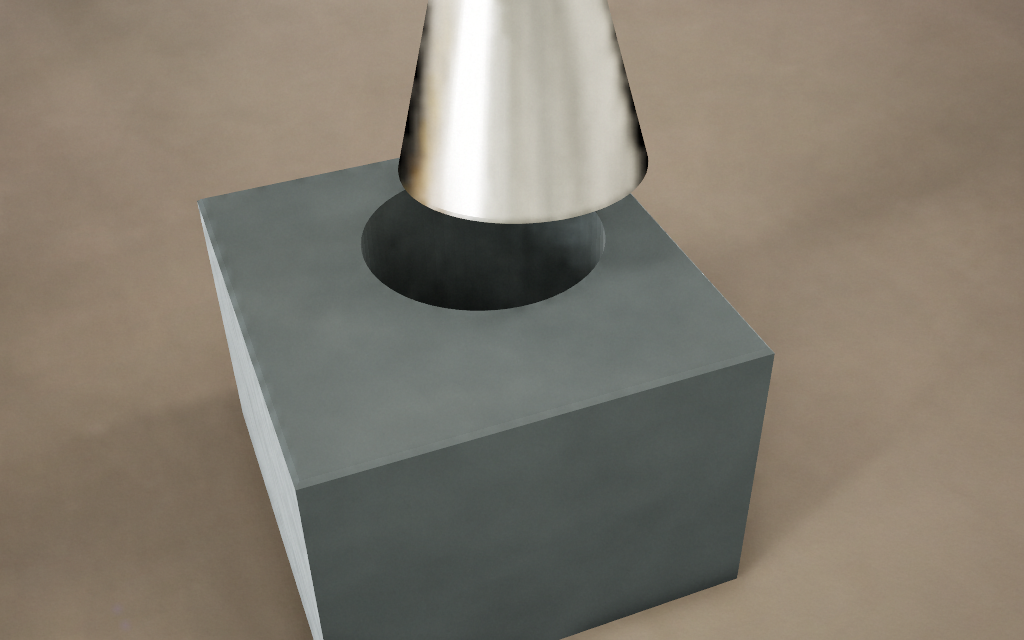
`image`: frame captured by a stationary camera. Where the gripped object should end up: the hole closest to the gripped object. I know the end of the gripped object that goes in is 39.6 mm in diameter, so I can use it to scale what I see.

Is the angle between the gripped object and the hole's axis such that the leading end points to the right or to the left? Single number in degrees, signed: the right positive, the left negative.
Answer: 1
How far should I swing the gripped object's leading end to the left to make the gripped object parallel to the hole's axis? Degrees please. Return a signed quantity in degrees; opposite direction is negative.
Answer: 1
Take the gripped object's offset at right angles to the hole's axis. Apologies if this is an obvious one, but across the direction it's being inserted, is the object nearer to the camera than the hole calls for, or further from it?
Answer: nearer
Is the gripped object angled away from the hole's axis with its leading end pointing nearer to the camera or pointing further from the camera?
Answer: nearer
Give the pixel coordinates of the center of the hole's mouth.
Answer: x=483, y=235
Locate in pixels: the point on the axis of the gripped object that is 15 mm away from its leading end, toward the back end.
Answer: x=519, y=75
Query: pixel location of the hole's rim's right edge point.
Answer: x=605, y=233
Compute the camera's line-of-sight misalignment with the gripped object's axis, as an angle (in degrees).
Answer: 64°
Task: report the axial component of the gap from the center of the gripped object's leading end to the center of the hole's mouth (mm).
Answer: 15.8 mm
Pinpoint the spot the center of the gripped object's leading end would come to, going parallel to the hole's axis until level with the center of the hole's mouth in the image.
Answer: x=523, y=246
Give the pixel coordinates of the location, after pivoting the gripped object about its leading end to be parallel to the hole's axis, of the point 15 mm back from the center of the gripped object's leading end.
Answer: x=522, y=79
